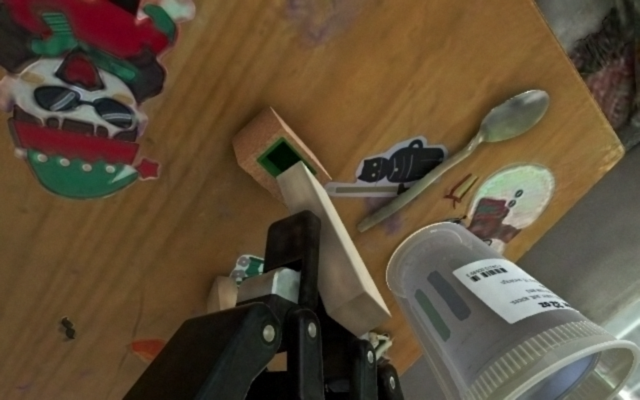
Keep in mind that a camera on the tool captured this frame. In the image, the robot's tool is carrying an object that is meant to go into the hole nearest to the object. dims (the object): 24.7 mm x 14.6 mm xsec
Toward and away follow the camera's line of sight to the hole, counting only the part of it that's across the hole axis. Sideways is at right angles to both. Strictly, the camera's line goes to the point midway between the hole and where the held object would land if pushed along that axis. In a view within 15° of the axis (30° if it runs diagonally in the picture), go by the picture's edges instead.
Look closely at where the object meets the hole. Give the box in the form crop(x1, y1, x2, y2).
crop(200, 100, 490, 390)
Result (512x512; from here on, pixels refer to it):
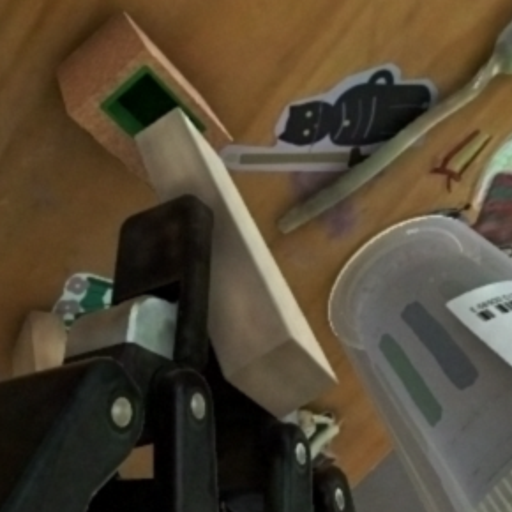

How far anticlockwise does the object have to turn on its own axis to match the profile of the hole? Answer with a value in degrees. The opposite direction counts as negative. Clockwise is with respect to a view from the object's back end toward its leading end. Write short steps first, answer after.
Across its leading end, its midline runs from (157, 162) to (200, 133)
Matched to the hole, that would run from (158, 164) to (199, 132)
So it's rolled about 5° clockwise
So: +5

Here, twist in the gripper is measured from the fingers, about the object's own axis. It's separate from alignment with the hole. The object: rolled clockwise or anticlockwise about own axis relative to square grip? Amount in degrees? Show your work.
Across its leading end, its midline runs from (157, 162) to (200, 133)
Square in the fingers, that would run from (158, 164) to (199, 131)
So it's rolled about 6° clockwise
So: 6° clockwise

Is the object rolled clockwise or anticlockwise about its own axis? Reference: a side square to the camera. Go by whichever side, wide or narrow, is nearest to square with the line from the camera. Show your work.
Across its leading end, its midline runs from (157, 162) to (200, 133)
Square to the camera, that would run from (154, 159) to (202, 137)
So it's rolled about 12° anticlockwise
So: anticlockwise

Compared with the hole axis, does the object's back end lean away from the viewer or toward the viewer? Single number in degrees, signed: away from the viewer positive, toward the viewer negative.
+7

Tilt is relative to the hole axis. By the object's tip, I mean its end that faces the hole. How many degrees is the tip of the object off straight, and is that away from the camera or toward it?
7°, toward the camera

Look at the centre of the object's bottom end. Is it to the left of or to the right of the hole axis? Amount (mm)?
1.9 mm right
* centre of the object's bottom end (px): (178, 148)
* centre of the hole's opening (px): (155, 118)
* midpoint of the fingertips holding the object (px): (201, 240)
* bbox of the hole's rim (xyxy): [106, 71, 200, 160]
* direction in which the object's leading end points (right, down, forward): [-0.30, -0.62, 0.73]
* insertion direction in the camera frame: [-0.30, -0.51, 0.81]
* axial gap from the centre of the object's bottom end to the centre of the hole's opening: 21.0 mm
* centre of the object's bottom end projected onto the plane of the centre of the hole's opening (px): (160, 115)
